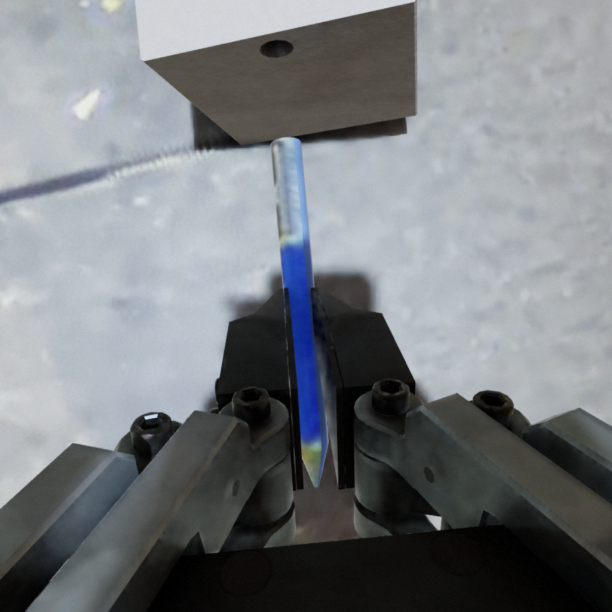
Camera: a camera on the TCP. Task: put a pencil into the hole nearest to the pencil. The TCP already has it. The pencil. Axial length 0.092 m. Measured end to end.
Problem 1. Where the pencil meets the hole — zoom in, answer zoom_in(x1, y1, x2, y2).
zoom_in(130, 0, 390, 260)
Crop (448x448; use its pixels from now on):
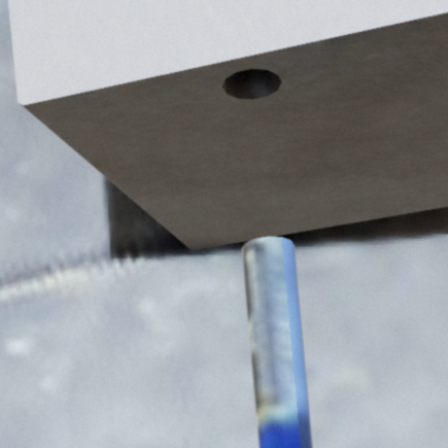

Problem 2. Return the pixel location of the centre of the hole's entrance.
[252, 84]

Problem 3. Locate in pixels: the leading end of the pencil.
[268, 247]

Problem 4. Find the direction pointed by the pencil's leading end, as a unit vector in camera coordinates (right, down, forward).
[-0.09, -0.99, 0.07]

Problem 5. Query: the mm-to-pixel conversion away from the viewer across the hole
3.3

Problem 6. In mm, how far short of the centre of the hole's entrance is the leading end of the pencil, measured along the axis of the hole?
24.8 mm

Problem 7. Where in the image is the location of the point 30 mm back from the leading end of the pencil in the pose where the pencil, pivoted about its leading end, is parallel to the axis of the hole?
[286, 436]

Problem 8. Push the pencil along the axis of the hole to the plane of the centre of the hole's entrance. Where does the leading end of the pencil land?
[253, 90]

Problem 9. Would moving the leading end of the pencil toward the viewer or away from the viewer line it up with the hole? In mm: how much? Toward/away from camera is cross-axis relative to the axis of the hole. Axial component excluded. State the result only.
toward, 1.8 mm

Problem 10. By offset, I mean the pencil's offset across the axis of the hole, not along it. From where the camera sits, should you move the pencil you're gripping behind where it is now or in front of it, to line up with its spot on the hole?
In front

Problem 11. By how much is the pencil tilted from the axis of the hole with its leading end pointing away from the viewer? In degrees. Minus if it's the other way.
4
